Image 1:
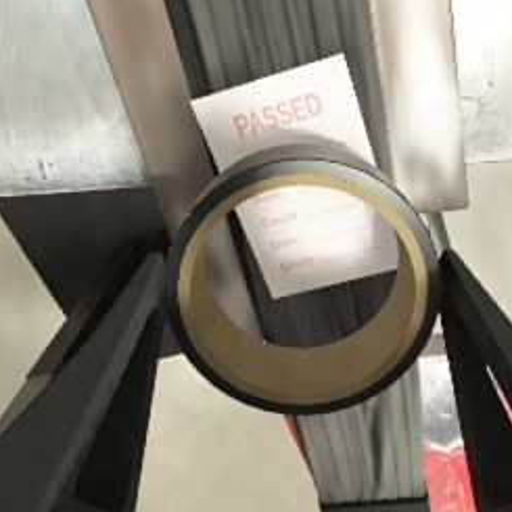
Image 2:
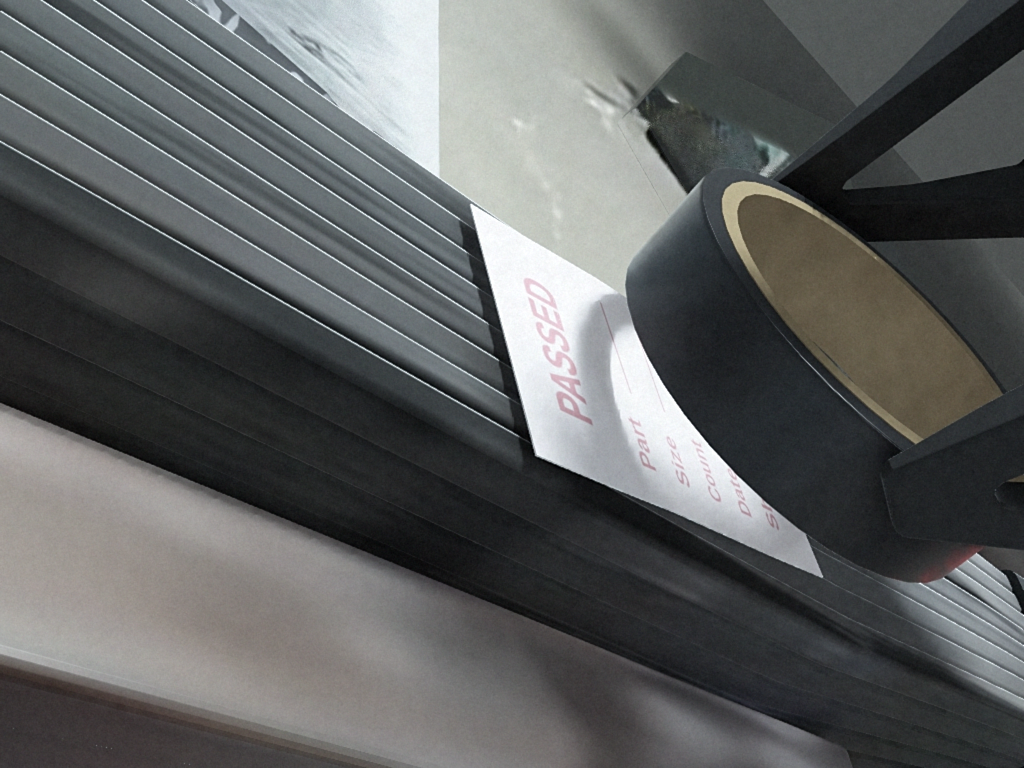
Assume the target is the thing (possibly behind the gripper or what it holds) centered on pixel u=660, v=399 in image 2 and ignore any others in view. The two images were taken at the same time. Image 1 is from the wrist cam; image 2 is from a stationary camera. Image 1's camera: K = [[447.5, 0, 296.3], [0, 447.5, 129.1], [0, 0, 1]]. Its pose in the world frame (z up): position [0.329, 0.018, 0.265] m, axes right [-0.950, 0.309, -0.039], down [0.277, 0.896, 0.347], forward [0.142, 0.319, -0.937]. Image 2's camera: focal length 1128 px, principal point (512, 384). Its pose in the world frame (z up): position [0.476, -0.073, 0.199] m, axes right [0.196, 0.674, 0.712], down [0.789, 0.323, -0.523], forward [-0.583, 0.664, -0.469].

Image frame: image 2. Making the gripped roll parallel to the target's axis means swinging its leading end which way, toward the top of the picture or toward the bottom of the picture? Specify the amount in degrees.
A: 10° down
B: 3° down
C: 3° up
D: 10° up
D
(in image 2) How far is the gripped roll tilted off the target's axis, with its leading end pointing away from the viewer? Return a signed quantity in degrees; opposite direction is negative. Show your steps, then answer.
If it were straight, the gripped roll would be seen about 73° from end-on
It's seen about 69° from end-on
Its back end leans 73 - 69 = 4° toward the viewer, so its leading end points away from the viewer
=> 4
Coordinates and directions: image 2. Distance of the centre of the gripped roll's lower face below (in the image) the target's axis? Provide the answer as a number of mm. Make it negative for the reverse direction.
14.2
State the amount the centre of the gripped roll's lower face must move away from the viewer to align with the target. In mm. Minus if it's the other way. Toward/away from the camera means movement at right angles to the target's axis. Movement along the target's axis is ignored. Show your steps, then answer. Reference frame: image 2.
Image 2: leading end at (794, 401), target at (660, 399)
Image 1: leading end at (301, 260), target at (304, 190)
Let g be the gap along the axis, d the offset away from image 2's camera, and s the offset downward in image 2
s ≈ 14.2 mm
In image 2 it looks 21.2 mm out along the axis: 0.93 g + 0.38 d - 0.01 s = 21.2
In image 1 it looks 0.1 mm across the axis (right is positive): 0.81 d - 0.59 s = 0.1
Solving: g = 18.7 mm, d = 10.5 mm
=> -10.5
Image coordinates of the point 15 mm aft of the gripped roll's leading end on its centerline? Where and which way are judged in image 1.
(302, 282)
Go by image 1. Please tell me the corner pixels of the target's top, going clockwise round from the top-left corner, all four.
(189, 101), (344, 52), (406, 268), (272, 300)
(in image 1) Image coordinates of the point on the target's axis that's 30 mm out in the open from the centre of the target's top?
(302, 235)
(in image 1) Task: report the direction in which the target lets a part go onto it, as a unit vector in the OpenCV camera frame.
[0.04, -0.35, 0.94]
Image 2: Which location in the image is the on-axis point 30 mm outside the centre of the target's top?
(787, 315)
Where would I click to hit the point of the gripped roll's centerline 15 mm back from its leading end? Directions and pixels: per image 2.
(849, 350)
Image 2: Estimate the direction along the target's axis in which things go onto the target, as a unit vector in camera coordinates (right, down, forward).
[-0.71, 0.52, 0.47]
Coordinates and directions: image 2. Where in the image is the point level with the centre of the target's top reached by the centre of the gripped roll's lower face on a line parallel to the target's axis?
(717, 449)
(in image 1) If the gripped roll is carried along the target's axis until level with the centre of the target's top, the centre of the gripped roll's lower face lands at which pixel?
(302, 230)
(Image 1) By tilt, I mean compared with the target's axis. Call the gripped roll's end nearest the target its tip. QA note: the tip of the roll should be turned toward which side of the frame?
Right
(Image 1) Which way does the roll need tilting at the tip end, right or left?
Right
